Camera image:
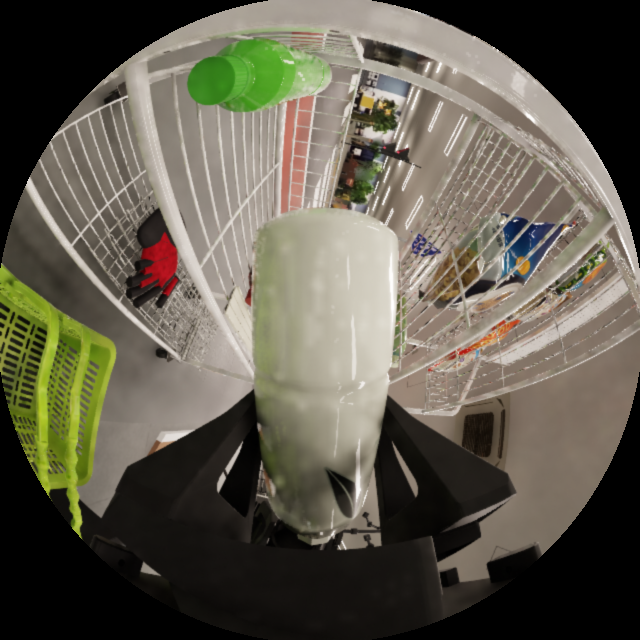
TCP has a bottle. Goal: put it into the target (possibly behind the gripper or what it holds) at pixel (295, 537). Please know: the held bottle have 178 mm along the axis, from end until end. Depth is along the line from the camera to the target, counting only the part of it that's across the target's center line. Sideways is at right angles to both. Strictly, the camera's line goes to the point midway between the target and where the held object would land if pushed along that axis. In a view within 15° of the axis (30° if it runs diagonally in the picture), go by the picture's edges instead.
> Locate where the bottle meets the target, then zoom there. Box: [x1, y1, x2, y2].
[240, 430, 410, 600]
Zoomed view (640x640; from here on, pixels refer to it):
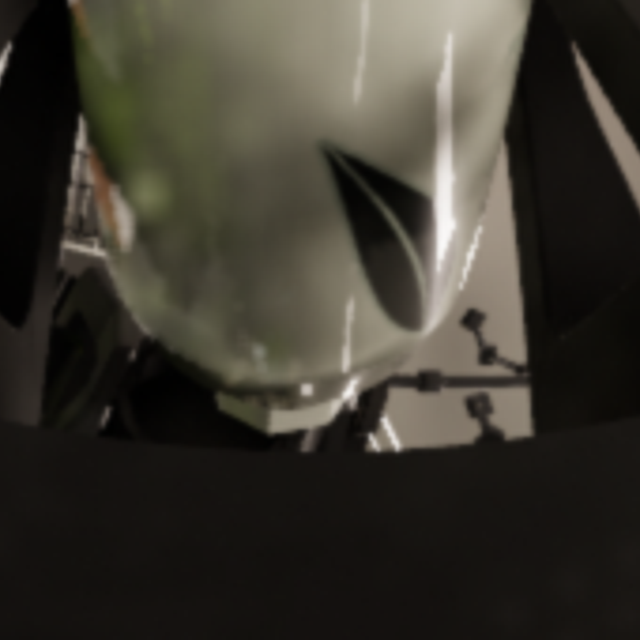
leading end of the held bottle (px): (281, 376)
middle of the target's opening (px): (208, 403)
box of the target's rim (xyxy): [129, 343, 285, 467]
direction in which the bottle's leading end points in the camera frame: [-0.03, 0.99, 0.13]
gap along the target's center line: 6 mm
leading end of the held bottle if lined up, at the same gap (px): (214, 392)
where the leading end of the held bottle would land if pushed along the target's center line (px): (274, 388)
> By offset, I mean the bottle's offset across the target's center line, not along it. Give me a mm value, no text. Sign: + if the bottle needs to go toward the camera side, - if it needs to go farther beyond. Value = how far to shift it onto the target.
10
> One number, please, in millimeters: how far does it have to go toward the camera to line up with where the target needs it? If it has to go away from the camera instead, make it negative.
+10 mm
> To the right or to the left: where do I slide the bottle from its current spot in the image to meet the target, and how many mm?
To the left, 9 mm
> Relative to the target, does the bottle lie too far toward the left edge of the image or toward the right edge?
It lies too far toward the right edge.
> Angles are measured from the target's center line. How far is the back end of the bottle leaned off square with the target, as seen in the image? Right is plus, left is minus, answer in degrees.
-12.3°
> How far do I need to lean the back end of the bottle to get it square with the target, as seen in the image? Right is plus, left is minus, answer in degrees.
12.3°
